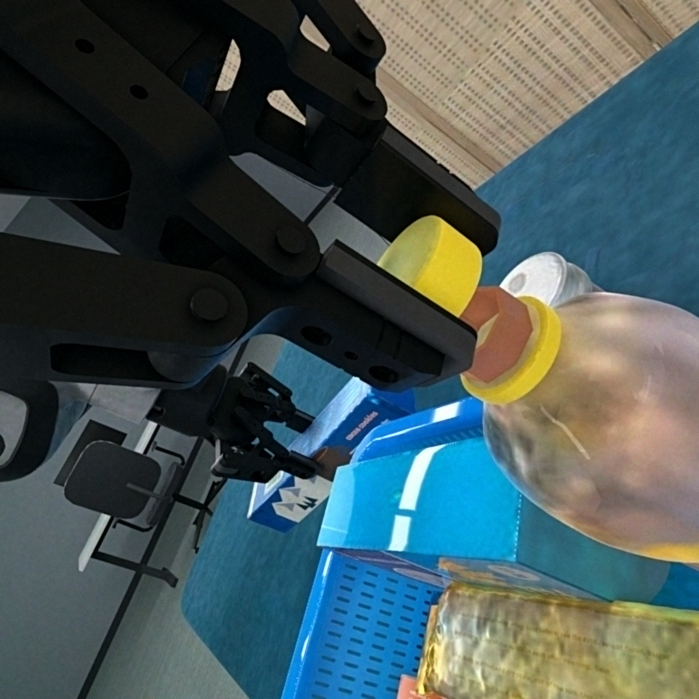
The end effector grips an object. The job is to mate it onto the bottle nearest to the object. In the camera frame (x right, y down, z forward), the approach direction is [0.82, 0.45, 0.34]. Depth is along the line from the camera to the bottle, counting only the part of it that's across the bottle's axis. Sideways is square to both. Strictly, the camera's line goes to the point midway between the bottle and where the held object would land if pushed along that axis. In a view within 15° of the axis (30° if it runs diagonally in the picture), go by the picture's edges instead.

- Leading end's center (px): [439, 298]
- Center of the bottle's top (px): [468, 324]
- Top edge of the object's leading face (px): [475, 246]
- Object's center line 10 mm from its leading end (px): [407, 275]
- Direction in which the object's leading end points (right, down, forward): [0.81, 0.48, 0.34]
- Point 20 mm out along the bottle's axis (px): [406, 285]
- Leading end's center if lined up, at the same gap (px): [432, 301]
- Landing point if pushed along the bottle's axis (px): [475, 321]

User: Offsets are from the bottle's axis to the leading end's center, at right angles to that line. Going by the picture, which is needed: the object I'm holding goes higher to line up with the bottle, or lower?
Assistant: lower

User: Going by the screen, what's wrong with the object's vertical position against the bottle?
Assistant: It's high

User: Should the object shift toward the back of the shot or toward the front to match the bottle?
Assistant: Toward the back
